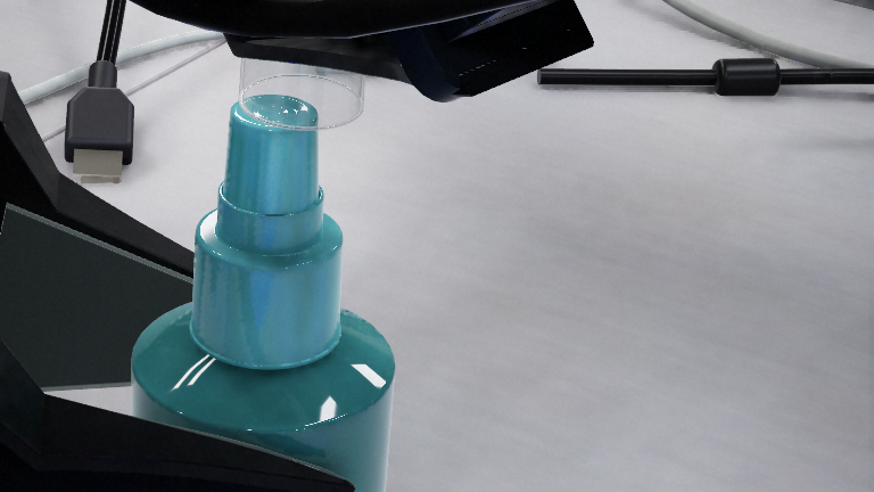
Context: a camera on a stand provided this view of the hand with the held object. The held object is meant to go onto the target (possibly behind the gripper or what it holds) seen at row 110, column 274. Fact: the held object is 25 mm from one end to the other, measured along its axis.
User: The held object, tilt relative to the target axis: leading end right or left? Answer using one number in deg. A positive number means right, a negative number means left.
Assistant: -0.3
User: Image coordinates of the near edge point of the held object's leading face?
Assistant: (300,130)
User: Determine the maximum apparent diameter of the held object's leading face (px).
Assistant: 126
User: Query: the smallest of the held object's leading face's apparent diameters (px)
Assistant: 54
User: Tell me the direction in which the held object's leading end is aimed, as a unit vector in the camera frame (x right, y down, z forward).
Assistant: [-0.09, 0.86, 0.50]
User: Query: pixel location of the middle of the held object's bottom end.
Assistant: (301,102)
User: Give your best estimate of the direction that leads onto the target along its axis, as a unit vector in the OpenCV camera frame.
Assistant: [-0.08, 0.87, 0.48]
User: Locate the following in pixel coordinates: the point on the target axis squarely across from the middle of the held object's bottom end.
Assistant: (274,101)
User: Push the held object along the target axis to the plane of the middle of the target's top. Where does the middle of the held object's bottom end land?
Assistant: (301,111)
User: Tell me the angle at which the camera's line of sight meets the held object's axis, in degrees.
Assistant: 64.3
